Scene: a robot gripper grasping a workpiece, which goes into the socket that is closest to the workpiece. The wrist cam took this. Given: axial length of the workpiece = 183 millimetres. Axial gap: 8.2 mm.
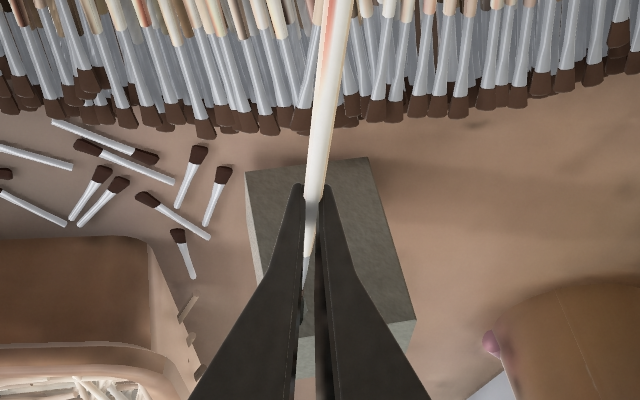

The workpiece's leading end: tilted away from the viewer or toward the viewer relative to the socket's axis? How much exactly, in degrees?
Away, 13°
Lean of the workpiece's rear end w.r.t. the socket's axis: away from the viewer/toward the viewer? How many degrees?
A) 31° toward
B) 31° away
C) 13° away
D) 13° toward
D
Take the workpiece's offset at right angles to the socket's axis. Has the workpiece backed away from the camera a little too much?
Yes
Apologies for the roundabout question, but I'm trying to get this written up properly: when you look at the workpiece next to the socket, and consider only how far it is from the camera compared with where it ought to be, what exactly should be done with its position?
Move it closer to the camera
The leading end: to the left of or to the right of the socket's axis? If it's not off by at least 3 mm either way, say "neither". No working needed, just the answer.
neither
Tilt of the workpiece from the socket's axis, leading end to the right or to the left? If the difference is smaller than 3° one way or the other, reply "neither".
neither
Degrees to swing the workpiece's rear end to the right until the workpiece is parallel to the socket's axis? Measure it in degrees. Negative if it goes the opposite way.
-1
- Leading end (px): x=300, y=292
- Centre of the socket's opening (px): x=297, y=311
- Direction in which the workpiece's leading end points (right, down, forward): [-0.06, 0.39, 0.92]
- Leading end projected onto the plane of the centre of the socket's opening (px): x=299, y=304
